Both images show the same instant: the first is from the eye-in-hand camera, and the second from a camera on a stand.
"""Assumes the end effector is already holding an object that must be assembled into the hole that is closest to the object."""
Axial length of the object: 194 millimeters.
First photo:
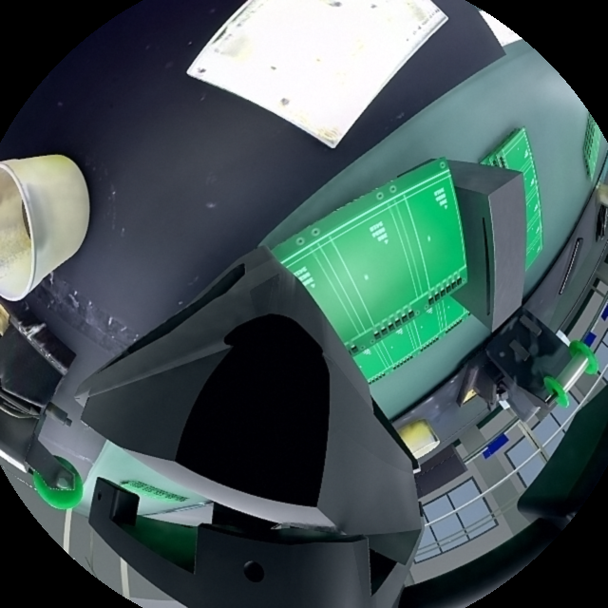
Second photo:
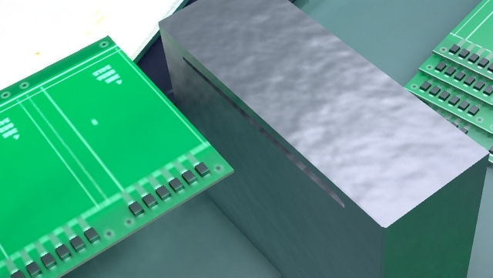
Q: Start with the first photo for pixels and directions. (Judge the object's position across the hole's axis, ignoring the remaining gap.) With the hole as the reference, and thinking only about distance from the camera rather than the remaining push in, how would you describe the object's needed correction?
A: Further from the camera
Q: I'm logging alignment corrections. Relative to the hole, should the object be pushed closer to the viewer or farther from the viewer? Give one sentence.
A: It should be pushed farther from the viewer.
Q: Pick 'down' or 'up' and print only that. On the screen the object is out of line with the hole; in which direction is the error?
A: up
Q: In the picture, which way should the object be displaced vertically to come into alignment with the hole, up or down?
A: Down
